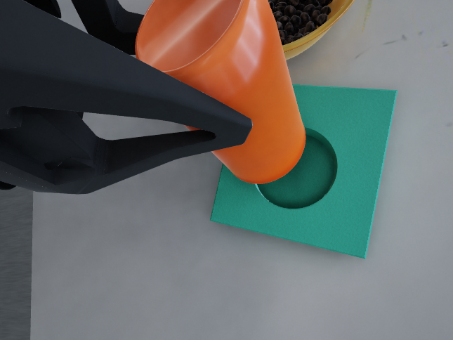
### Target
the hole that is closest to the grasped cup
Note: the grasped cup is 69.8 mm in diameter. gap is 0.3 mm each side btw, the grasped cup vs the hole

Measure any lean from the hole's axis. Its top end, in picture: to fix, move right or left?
right
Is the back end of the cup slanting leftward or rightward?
It slants leftward.
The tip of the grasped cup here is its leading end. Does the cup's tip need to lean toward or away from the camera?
It needs to lean away from the camera.
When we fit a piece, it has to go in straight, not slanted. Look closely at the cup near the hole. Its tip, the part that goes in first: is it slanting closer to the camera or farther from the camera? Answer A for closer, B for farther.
A
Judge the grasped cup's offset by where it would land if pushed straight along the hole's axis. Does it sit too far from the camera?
Yes.
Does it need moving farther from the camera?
No.
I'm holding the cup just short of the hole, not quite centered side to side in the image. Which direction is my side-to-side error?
Leftward.
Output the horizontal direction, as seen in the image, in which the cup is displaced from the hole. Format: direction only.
left
